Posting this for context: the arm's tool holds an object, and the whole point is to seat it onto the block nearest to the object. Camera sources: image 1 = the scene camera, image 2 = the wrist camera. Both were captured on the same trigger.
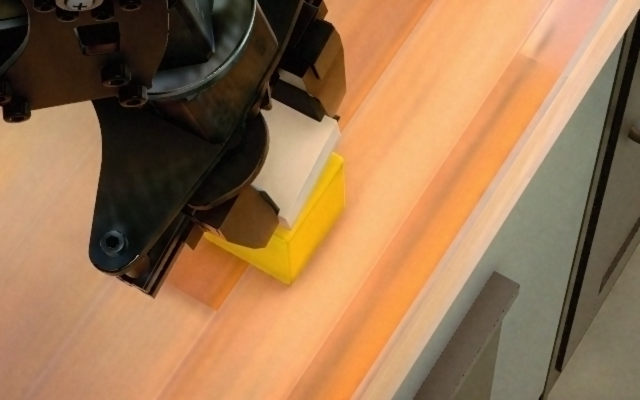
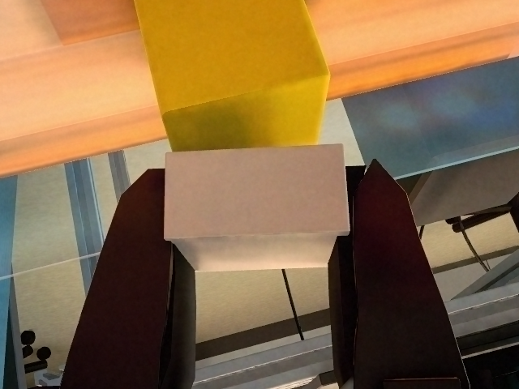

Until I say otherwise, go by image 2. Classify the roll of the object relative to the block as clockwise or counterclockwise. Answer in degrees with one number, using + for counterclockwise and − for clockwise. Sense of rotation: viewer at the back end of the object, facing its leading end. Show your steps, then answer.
Across its leading end, its midline runs from (181, 180) to (338, 172)
Matched to the block, that would run from (180, 178) to (338, 174)
So it's rolled about 4° counterclockwise
Final answer: 4
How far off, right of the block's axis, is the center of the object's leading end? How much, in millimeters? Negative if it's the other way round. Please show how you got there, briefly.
Leading end at (259, 176), block at (249, 135)
Gap along the axis ≈ 8.6 mm
Pushed straight on, it lands at (247, 136)
Its miss has a component of 1.9 px left
Scale that way ≈ 5.33 px/mm
Offset = 1.9 / 5.33 = 0.4 mm
Final answer: -0.4
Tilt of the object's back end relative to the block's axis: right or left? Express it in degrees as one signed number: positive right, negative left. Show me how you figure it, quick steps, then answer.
Leading end at (259, 176)
10 mm back along its center line: (260, 229)
If it were straight, that would be at (273, 226)
The difference has a component of 13.2 px left
At about 5.64 px/mm, that's 13.2 / 5.64 = 2.3 mm
Its back end leans asin(2.3 / 10) = 13° that way, so its leading end points right
Final answer: -13
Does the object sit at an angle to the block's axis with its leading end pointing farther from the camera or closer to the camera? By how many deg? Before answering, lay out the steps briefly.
Leading end at (259, 176)
10 mm back along its center line: (260, 229)
If it were straight, that would be at (273, 226)
The difference has a component of 0.8 px farther from the camera
At about 1.72 px/mm, that's 0.8 / 1.72 = 0.5 mm
Its back end leans asin(0.5 / 10) = 3° that way, so its leading end points closer to the camera
Final answer: closer, 3°
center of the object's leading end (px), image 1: (267, 159)
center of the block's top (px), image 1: (269, 173)
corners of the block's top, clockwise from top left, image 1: (253, 107), (346, 157), (287, 242), (192, 190)
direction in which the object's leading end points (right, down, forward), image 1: [0.08, 0.23, 0.97]
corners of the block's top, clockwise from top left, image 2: (159, 115), (333, 74), (318, 151), (181, 184)
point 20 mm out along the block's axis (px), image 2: (277, 233)
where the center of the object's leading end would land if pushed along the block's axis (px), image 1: (269, 175)
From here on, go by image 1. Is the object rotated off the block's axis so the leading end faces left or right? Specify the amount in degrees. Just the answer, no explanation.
right, 5°
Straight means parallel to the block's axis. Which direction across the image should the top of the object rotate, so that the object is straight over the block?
Right
